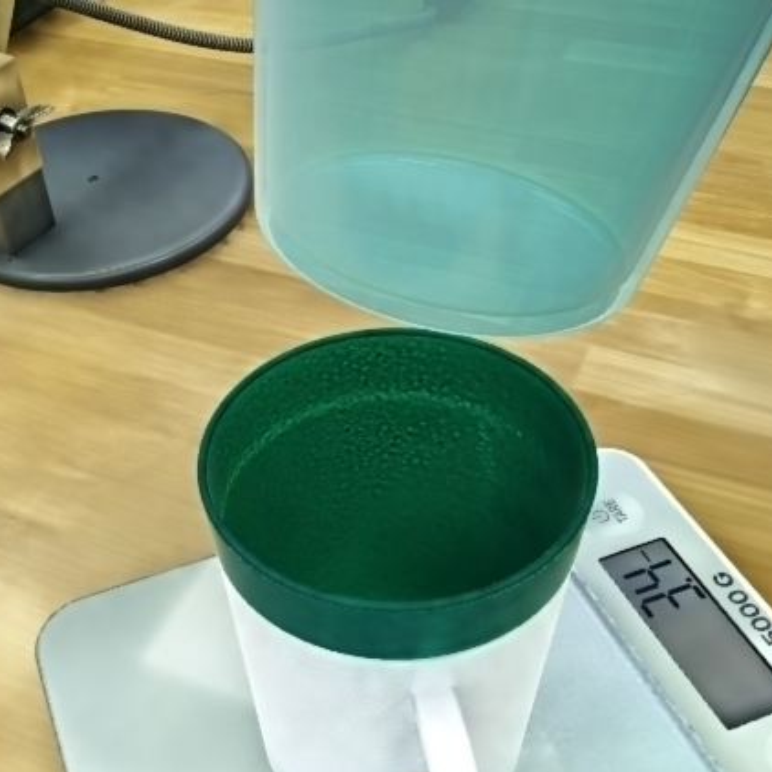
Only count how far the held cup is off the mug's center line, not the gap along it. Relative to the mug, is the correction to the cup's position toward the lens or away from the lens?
Away from the lens
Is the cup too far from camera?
No
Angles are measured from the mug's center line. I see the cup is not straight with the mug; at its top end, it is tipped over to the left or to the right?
It is tipped to the right.
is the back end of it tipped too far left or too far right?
right
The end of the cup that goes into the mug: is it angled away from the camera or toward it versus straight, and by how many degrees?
Toward the camera, 8°
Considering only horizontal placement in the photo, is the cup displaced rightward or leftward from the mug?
It's displaced rightward.
